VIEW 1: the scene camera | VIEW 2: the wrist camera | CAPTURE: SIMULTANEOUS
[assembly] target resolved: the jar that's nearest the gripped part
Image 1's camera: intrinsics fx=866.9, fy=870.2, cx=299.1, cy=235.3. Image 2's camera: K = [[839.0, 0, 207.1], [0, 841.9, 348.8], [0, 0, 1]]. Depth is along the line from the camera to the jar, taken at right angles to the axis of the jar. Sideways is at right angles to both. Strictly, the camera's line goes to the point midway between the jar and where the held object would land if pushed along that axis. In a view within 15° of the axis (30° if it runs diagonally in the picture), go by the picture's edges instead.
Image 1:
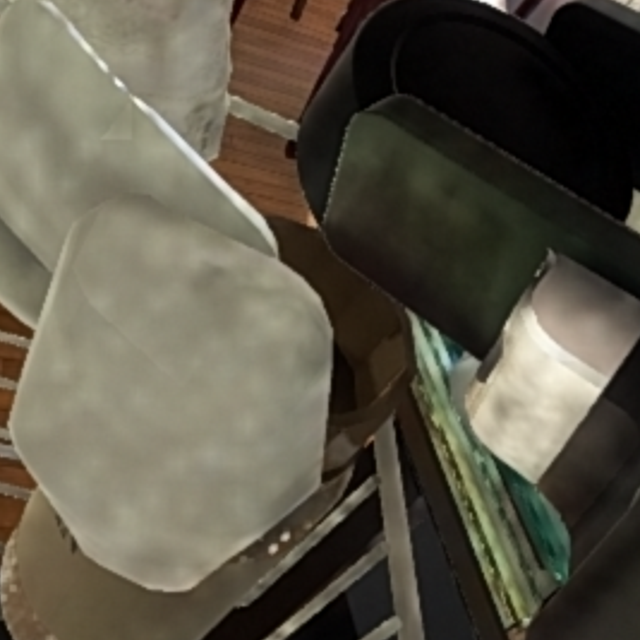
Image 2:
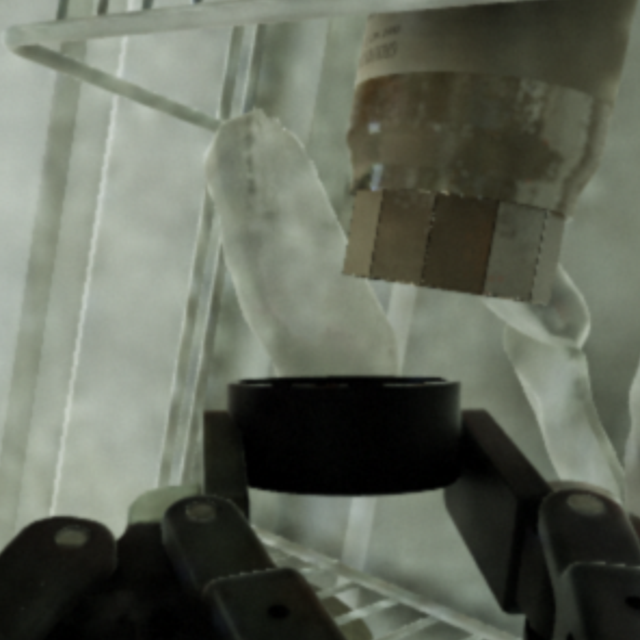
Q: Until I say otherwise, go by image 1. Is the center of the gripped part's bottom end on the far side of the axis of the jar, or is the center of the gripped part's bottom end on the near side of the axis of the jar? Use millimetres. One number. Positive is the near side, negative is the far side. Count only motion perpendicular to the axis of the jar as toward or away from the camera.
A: -16
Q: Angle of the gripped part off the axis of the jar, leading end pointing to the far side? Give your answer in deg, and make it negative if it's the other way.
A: 11
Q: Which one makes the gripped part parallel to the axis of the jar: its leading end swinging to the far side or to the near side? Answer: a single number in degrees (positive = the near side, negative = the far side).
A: 11
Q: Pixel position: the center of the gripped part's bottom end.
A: [430, 189]
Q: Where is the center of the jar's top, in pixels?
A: [306, 311]
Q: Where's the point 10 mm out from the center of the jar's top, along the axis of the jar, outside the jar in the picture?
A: [337, 269]
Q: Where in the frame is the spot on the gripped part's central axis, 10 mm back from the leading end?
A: [466, 150]
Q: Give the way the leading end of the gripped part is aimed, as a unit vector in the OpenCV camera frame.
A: [-0.40, 0.51, 0.76]
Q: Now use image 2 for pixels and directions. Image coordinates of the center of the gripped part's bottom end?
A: [341, 380]
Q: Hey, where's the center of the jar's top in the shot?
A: [441, 289]
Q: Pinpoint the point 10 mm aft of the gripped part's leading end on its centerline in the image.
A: [341, 431]
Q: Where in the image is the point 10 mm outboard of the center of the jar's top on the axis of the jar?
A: [432, 340]
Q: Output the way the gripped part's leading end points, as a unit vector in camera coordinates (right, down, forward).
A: [-0.02, -1.00, -0.01]
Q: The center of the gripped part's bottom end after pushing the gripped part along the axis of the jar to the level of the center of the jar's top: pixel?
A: [359, 276]
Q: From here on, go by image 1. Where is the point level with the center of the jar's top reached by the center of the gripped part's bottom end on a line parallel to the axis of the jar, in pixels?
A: [365, 274]
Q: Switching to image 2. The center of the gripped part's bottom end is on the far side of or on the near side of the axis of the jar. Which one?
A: near side
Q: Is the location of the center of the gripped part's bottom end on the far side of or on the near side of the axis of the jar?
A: near side
